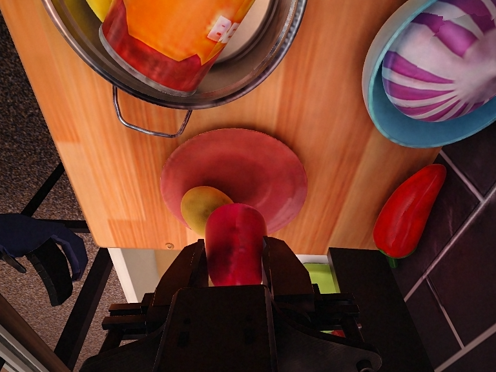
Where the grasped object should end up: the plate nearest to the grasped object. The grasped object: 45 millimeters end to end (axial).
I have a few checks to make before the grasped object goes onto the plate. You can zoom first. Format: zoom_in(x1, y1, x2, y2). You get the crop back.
zoom_in(130, 70, 370, 310)
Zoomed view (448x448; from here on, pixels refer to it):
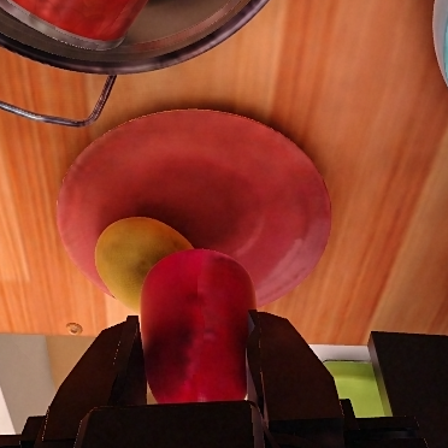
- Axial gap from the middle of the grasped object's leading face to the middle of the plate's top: 28.1 mm
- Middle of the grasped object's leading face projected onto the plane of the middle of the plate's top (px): (202, 234)
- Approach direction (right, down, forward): [-0.01, -0.65, 0.76]
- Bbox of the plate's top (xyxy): [77, 123, 313, 304]
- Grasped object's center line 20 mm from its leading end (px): (201, 342)
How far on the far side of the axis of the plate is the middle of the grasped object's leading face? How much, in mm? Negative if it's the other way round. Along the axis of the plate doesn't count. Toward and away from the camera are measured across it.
4.1
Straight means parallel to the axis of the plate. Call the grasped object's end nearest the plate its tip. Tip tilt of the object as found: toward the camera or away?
As found, the tip is tilted 2° away from the camera.
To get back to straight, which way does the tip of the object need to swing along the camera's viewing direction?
Toward the camera
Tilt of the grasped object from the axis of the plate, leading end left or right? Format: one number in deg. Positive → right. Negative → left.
-1
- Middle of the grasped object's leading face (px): (200, 293)
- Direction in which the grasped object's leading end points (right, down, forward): [-0.03, -0.63, 0.77]
